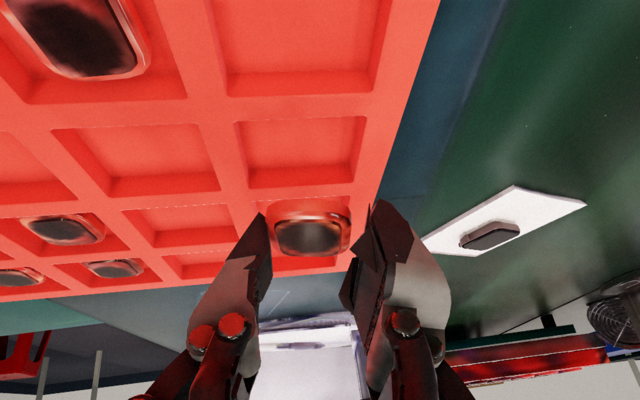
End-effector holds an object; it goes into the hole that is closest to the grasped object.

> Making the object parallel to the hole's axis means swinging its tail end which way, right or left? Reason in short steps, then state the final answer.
Leading end at (309, 219)
10 mm back along its center line: (308, 242)
If it were straight, that would be at (312, 242)
The difference has a component of 3.4 px left
At about 2.55 px/mm, that's 3.4 / 2.55 = 1.3 mm
Its tail end leans asin(1.3 / 10) = 7° that way, so its leading end points right
Answer: Right

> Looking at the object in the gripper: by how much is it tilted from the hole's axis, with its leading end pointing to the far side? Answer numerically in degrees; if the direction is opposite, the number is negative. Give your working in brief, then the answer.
If it were straight, the object would be seen about 65° from end-on
It's seen about 62° from end-on
Its tail end leans 65 - 62 = 3° to the near side, so its leading end points to the far side
Answer: 3

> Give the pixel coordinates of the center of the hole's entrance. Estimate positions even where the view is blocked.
(301, 156)

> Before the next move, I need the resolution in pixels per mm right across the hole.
2.3

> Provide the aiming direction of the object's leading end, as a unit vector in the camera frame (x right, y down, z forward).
[0.02, -0.86, 0.51]

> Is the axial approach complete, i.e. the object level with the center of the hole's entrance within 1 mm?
No

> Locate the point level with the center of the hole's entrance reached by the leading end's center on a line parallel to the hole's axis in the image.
(302, 157)
